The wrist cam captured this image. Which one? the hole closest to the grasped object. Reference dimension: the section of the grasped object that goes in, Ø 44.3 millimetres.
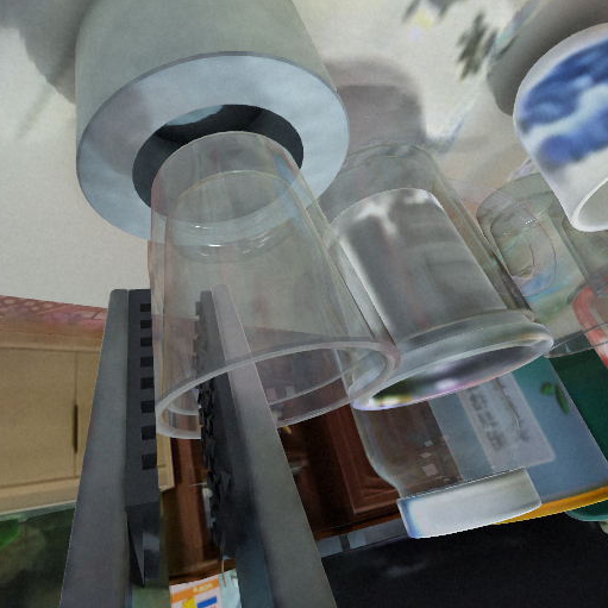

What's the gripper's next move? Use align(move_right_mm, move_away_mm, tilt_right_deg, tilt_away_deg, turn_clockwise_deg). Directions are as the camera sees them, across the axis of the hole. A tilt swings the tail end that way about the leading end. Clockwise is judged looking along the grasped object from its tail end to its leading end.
align(-0.3, -1.8, 0, 3, 0)
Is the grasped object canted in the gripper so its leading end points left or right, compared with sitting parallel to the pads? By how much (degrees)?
3° left
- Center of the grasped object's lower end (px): [225, 185]
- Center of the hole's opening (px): [220, 172]
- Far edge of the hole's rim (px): [232, 219]
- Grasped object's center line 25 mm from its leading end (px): [244, 264]
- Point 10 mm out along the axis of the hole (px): [228, 202]
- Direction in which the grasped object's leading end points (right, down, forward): [-0.22, -0.78, 0.59]
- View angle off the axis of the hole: 49°
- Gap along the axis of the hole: 3.1 mm
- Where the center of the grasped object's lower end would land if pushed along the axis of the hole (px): [223, 176]
